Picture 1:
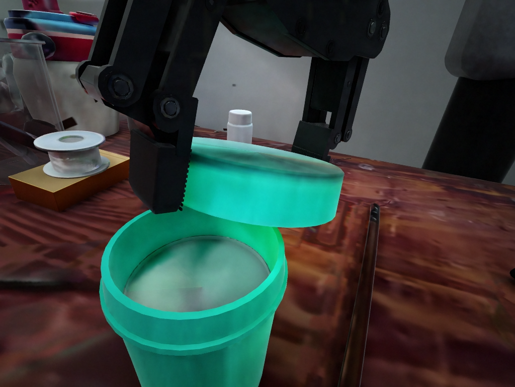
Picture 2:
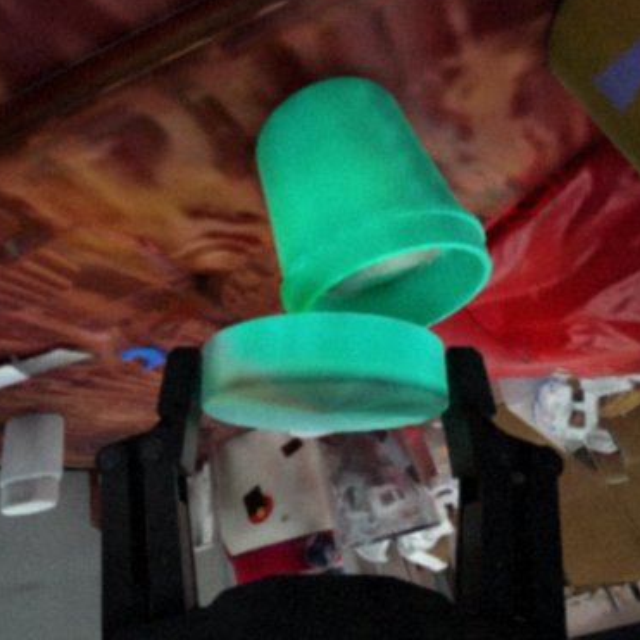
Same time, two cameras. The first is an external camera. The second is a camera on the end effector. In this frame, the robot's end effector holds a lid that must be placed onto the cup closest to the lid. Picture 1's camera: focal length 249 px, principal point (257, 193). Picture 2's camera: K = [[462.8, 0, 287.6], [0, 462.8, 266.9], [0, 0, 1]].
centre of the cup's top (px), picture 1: (199, 240)
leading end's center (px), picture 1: (250, 191)
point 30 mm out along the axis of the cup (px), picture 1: (194, 159)
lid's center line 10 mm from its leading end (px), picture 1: (255, 166)
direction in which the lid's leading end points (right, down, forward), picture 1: [-0.18, 0.95, 0.27]
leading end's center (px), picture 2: (321, 357)
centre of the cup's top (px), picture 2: (393, 304)
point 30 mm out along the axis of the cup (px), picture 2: (433, 402)
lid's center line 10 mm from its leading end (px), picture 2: (322, 392)
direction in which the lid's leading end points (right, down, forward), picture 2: [0.01, -0.88, 0.47]
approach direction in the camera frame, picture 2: [-0.23, -0.82, 0.53]
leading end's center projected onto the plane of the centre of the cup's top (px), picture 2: (311, 324)
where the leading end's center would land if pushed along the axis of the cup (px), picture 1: (249, 213)

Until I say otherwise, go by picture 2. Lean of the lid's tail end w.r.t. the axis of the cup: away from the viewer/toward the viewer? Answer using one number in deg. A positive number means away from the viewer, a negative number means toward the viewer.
1

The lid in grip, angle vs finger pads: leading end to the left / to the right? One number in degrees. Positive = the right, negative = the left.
0

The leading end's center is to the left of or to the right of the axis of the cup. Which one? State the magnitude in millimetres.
24.6 mm left

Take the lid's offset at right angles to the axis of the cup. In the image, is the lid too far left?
Yes
